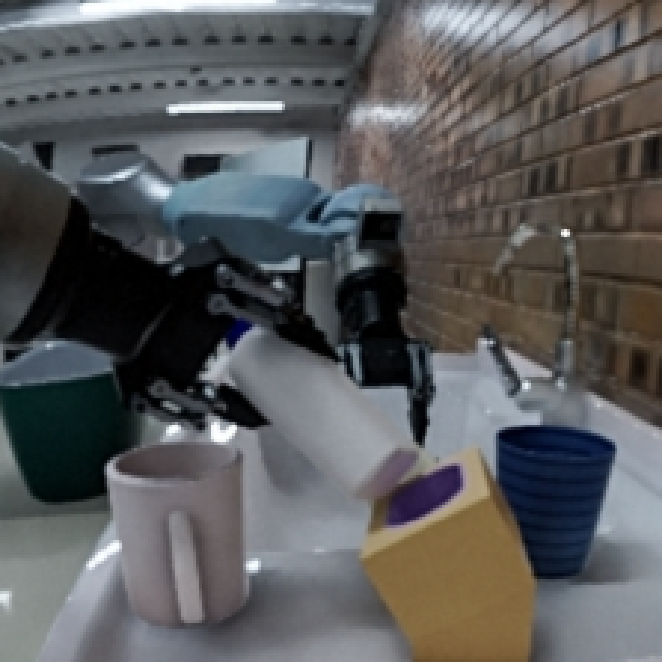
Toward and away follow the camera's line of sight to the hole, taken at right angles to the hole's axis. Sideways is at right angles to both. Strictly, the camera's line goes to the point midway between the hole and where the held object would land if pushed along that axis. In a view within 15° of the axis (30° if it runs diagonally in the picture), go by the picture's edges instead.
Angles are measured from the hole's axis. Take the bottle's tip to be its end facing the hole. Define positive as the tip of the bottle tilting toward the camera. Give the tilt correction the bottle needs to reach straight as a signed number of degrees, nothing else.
-24

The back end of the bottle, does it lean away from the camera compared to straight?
Yes

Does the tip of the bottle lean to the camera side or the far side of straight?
It leans to the camera side, by 24°.

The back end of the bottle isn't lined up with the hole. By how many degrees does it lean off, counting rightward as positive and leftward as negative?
-16°

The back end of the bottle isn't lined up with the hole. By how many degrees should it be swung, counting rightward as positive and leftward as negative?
+16°

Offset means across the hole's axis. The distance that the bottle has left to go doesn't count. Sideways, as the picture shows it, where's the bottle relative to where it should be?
Too far left

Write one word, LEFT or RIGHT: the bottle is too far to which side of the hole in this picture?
LEFT

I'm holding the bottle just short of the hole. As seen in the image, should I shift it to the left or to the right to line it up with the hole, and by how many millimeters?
To the right, 12.8 mm
